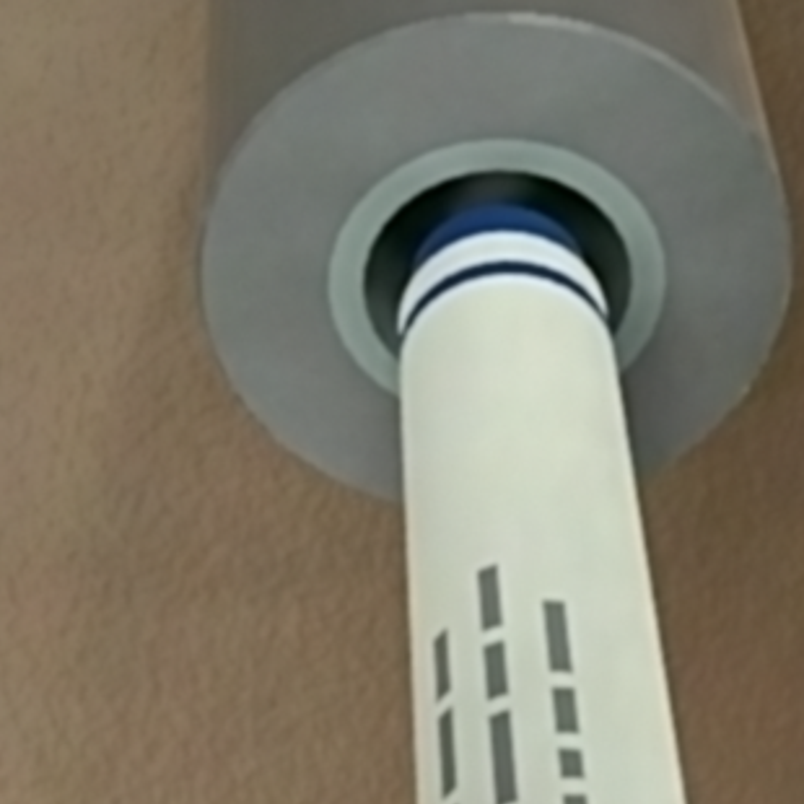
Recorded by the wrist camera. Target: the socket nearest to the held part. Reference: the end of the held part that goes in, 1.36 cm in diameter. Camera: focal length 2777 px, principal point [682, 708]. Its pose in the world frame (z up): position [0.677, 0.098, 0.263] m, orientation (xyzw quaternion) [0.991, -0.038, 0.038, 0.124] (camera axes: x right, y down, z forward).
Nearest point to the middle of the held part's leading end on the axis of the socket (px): [500, 308]
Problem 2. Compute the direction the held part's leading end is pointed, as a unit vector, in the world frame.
[0.00, 0.47, -0.88]
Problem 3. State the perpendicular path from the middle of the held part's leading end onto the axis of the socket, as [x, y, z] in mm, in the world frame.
[0.0, -2.2, -1.2]
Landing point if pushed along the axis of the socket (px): [496, 254]
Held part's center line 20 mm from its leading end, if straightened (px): [517, 463]
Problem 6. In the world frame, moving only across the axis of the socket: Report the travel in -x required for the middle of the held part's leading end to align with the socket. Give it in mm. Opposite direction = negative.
0
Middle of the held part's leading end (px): [498, 277]
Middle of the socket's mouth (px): [498, 286]
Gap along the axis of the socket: 3 mm
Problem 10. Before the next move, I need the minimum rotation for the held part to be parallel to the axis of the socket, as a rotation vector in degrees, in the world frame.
[1, 0, 0]
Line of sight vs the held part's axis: 33°
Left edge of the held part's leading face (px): [411, 285]
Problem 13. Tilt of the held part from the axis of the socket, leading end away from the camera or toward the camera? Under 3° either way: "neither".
neither
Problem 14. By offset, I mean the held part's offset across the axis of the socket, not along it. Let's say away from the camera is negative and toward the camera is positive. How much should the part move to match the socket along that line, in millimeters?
-3 mm
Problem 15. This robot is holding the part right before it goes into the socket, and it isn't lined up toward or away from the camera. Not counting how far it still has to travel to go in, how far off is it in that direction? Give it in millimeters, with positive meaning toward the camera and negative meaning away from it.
+3 mm
